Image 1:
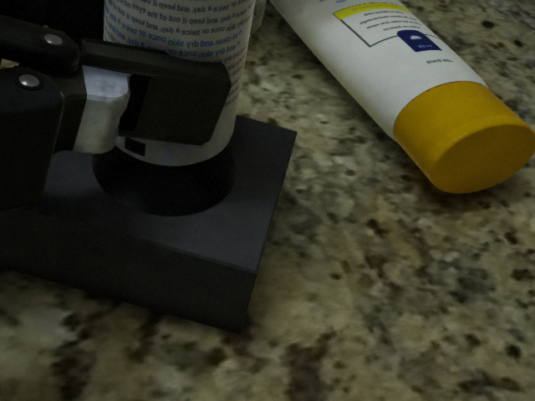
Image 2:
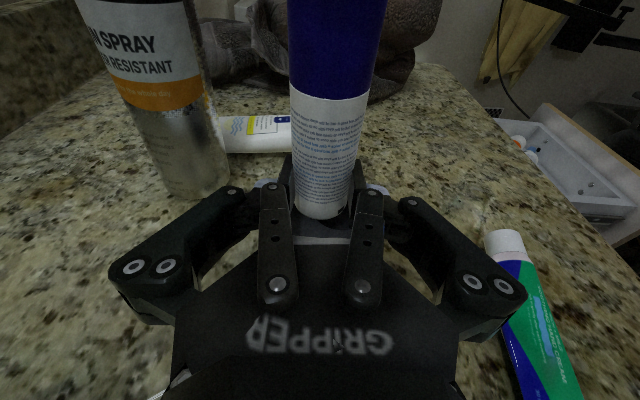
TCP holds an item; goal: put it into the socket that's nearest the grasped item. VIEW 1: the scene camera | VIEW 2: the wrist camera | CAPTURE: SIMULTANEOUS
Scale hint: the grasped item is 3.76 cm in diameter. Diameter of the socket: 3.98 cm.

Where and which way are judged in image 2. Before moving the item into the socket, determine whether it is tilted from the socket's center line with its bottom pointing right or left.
Right
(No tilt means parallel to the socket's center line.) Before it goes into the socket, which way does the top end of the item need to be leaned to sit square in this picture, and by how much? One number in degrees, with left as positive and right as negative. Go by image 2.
-3°
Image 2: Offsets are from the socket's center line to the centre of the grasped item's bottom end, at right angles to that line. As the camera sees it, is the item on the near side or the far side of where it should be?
the far side
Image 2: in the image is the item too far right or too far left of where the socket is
too far left
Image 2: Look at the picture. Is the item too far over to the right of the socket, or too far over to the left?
left
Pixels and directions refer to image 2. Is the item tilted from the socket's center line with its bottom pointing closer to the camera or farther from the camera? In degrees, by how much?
Farther, 1°
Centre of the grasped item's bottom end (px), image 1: (167, 130)
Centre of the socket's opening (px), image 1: (165, 164)
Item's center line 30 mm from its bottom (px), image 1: (176, 39)
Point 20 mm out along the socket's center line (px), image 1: (172, 107)
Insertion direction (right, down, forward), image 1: [-0.18, 0.70, 0.69]
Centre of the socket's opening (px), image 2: (338, 207)
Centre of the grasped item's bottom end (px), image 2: (320, 201)
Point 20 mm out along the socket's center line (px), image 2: (343, 187)
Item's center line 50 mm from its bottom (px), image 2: (324, 141)
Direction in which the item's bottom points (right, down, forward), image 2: [-0.06, 0.67, 0.74]
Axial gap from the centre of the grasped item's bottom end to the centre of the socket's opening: 0.9 mm
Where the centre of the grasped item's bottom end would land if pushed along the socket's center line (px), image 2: (319, 202)
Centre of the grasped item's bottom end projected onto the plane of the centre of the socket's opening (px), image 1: (167, 132)
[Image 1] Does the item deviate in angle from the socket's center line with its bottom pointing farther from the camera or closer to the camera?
Closer
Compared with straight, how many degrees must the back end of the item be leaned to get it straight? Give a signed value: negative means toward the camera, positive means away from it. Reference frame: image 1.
-3°
